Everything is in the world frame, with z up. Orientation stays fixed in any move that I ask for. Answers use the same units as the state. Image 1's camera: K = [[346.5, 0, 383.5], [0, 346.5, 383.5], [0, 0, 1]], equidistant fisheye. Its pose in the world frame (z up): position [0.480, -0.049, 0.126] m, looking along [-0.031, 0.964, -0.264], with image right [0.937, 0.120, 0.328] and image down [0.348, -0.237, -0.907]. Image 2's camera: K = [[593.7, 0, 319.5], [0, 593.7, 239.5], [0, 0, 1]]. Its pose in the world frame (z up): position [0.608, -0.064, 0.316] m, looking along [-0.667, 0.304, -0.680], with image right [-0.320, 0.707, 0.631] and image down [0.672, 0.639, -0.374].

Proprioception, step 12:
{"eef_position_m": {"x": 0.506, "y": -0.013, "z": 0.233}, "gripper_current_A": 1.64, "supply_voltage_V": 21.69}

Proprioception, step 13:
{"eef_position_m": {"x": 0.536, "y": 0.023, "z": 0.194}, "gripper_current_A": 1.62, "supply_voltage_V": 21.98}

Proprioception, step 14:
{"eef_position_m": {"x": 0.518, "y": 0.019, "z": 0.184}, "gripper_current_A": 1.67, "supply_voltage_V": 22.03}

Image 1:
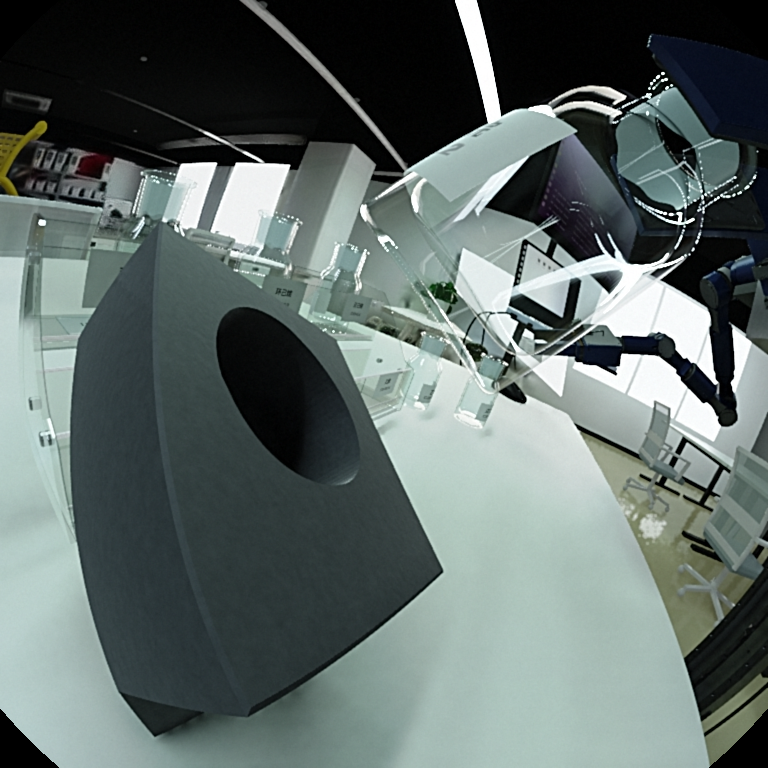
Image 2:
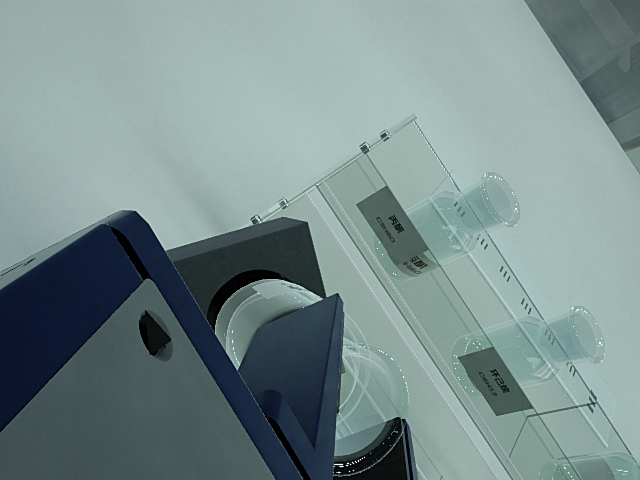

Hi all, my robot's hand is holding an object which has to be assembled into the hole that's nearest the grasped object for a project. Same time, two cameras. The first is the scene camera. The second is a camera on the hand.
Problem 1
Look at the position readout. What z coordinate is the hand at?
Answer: 0.184

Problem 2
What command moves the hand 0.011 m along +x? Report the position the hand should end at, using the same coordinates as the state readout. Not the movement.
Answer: {"x": 0.529, "y": 0.019, "z": 0.184}

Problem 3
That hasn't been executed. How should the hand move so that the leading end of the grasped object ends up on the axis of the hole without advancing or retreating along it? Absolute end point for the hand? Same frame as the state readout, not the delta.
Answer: {"x": 0.518, "y": 0.024, "z": 0.184}
